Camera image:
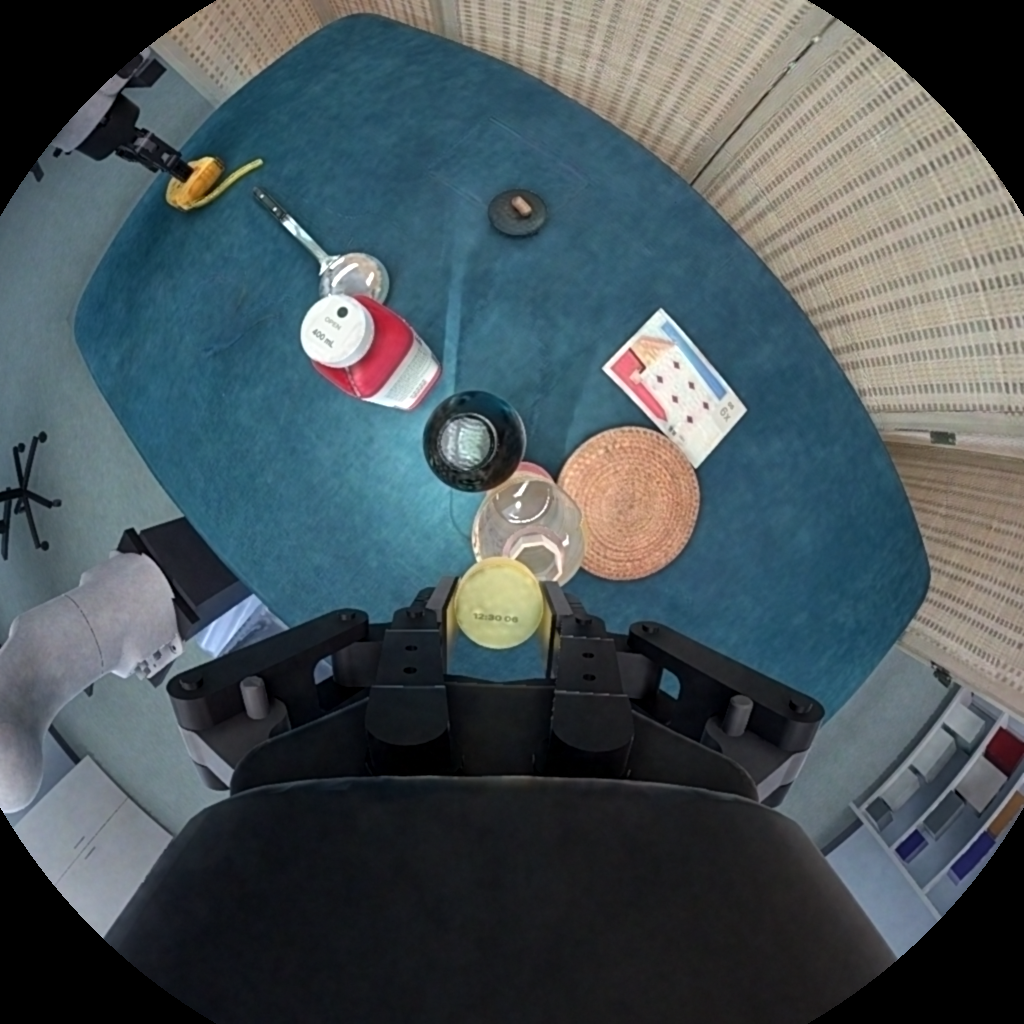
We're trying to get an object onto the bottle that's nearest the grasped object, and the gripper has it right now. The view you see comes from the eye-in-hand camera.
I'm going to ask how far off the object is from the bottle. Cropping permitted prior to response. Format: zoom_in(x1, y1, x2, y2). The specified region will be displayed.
zoom_in(440, 500, 650, 710)
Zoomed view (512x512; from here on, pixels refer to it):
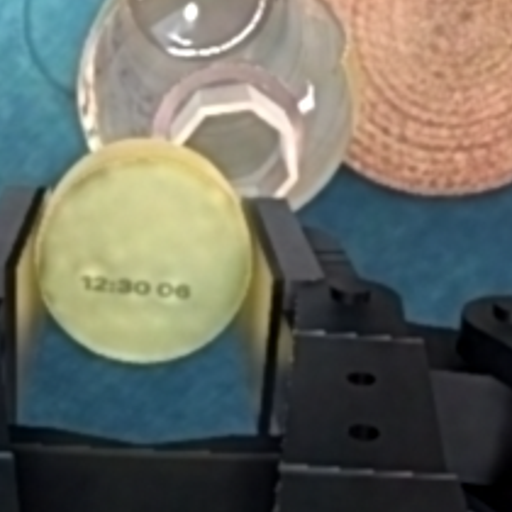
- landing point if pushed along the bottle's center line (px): [147, 159]
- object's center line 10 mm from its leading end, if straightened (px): [142, 260]
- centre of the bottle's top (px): [234, 163]
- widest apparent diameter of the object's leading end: 196 px
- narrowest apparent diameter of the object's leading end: 188 px
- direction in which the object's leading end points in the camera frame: [-0.03, -0.04, 1.00]
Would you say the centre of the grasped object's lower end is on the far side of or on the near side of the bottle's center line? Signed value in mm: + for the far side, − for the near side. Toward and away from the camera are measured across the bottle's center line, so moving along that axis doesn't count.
-2.2
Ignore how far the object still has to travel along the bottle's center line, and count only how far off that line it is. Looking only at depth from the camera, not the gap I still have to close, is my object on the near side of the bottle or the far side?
It's on the near side.
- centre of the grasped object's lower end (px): [144, 234]
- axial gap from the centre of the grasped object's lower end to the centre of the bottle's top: 36.4 mm
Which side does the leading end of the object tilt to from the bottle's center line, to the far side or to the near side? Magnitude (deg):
9° to the far side
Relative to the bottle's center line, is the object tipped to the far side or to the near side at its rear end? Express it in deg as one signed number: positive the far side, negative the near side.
-9
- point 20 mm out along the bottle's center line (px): [242, 201]
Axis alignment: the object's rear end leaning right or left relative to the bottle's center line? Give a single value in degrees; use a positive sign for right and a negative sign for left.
+2
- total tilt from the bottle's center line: 9°
